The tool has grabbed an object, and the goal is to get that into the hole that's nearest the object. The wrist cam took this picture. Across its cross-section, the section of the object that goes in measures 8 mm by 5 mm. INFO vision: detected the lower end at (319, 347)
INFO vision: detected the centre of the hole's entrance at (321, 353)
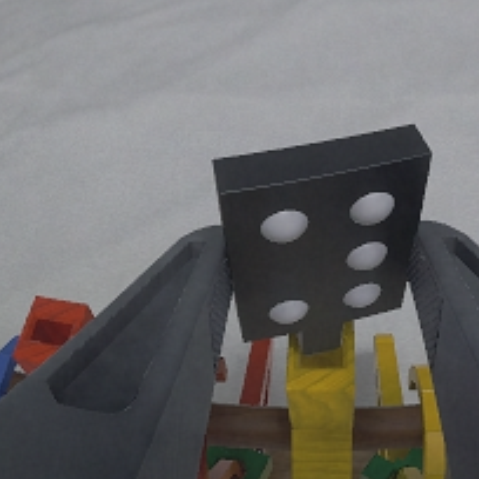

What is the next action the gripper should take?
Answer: Twist the object 16 degrees clockwise, as seen from its top. Then guide it straight in.

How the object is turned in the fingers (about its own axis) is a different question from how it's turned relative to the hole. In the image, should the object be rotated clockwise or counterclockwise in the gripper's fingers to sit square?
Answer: clockwise

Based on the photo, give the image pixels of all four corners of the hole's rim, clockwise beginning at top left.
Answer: (297, 339), (345, 339), (345, 367), (296, 367)

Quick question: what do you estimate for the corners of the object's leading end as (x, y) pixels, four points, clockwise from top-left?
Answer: (299, 343), (332, 336), (338, 351), (304, 359)

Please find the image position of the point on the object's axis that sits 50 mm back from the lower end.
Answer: (322, 191)

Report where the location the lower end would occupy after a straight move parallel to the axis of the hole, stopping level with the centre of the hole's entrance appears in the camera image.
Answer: (319, 354)

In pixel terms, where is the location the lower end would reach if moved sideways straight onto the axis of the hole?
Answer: (320, 346)

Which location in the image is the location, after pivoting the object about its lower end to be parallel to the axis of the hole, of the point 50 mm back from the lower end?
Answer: (312, 188)
